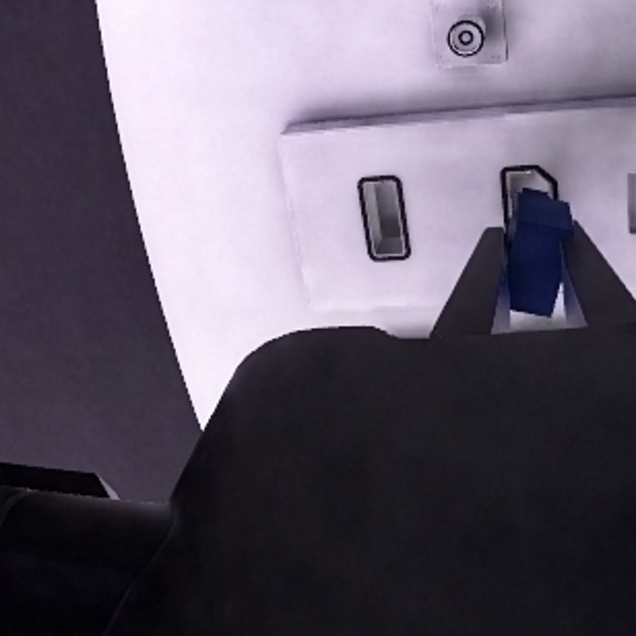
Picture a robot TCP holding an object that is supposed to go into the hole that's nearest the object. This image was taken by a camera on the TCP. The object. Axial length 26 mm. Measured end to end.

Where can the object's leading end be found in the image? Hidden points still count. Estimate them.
[531, 221]

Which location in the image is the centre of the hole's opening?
[531, 207]

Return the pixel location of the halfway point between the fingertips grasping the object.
[526, 240]

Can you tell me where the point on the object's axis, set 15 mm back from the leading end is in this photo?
[533, 247]

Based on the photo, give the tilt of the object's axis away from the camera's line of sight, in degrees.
23

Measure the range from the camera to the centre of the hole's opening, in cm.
18.3 cm

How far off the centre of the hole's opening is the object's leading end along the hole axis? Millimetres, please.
6.8 mm

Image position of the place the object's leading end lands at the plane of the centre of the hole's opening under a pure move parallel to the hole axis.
[529, 211]

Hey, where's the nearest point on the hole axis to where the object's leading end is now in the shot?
[532, 217]

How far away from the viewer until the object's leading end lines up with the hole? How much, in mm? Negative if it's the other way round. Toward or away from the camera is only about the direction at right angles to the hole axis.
-0.9

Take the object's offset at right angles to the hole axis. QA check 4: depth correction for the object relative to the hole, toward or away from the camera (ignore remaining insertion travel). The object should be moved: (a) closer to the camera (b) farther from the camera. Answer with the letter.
a

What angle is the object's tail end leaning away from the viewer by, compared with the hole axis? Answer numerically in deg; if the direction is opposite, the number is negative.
1

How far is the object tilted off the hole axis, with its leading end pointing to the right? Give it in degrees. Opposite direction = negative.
1

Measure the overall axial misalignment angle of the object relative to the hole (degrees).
1
